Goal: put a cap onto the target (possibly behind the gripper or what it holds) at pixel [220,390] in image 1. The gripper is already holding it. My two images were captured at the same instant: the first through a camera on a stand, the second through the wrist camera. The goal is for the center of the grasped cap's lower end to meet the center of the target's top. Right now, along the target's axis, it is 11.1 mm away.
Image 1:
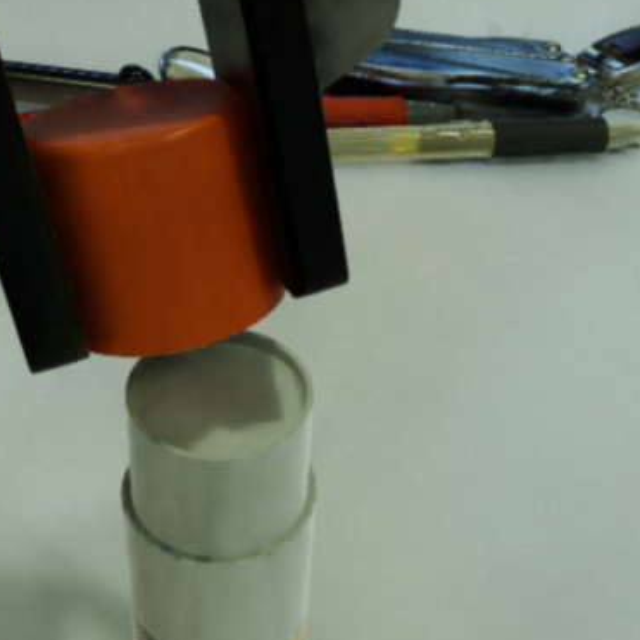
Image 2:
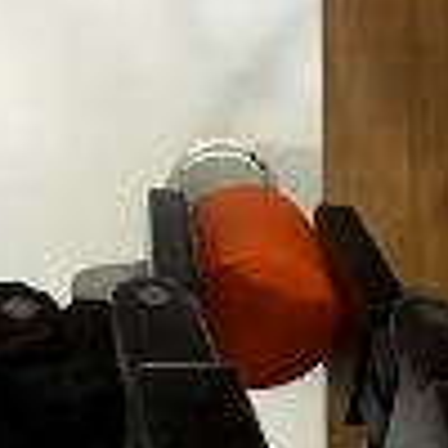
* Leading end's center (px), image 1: [177, 305]
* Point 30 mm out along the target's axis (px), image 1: [220, 202]
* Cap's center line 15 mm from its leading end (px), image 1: [150, 192]
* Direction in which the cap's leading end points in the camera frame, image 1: [0.13, 0.89, 0.45]
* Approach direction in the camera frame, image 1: [-0.12, 0.73, 0.67]
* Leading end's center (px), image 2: [241, 249]
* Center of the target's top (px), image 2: [222, 213]
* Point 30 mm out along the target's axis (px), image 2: [224, 233]
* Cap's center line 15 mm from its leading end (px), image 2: [250, 291]
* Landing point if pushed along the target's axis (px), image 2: [239, 241]
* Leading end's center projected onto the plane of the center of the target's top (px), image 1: [179, 369]
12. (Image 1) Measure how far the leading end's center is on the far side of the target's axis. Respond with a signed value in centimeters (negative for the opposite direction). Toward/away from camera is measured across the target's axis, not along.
+0.40
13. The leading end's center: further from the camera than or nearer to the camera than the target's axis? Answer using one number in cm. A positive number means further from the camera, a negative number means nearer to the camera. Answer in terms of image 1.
+0.40
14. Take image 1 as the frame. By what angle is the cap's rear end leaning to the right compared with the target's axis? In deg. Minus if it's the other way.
-11
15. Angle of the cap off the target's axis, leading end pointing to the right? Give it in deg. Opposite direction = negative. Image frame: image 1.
+11
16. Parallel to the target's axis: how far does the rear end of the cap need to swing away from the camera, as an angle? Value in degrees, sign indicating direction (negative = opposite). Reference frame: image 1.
-18
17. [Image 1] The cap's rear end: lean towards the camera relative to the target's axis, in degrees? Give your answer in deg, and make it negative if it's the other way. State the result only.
-18
